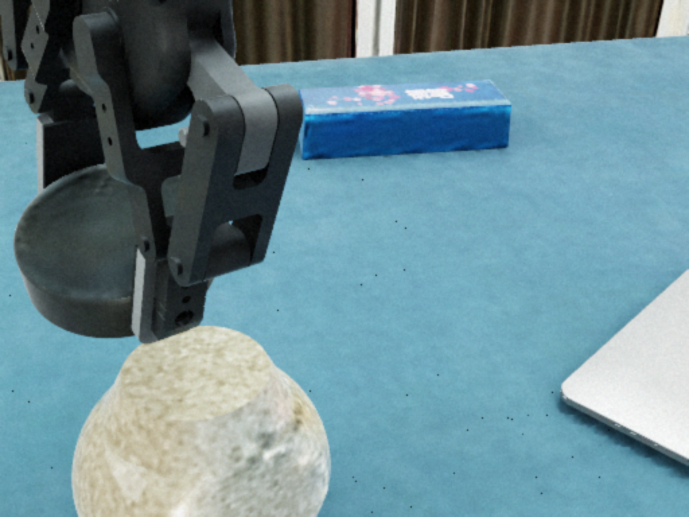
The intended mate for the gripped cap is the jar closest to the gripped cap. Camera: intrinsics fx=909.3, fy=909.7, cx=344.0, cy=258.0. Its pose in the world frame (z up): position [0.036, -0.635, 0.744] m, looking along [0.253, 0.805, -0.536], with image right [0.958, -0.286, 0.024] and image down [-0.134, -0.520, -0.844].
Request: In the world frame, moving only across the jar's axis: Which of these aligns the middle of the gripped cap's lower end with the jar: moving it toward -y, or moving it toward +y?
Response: -y
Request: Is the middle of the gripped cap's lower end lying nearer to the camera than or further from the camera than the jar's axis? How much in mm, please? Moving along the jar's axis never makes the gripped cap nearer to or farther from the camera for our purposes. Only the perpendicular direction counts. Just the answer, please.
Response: 12.1 mm further
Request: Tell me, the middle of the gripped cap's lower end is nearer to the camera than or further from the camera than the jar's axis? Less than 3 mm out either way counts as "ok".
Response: further
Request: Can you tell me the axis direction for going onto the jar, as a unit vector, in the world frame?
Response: [0.00, 0.00, -1.00]
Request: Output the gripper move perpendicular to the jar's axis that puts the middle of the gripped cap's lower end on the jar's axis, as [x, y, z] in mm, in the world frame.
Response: [20.7, -13.4, 0.0]
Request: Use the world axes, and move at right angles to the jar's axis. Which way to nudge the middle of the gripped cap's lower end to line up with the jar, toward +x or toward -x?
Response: +x
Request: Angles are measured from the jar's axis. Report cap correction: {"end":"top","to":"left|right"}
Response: {"end":"top","to":"right"}
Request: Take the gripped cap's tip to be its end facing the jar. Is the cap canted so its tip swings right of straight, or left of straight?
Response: Right
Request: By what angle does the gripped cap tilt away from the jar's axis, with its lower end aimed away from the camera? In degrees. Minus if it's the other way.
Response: 14.7
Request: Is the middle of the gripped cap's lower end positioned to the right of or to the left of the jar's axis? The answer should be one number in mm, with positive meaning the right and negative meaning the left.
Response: -21.5
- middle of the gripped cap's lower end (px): (122, 263)
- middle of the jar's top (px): (195, 369)
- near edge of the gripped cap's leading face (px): (129, 337)
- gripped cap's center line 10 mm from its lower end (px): (118, 244)
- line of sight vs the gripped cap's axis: 43.5°
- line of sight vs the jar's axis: 50.9°
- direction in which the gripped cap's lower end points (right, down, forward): [-0.03, 0.68, 0.74]
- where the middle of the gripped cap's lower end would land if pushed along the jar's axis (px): (134, 356)
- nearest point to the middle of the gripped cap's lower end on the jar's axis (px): (188, 276)
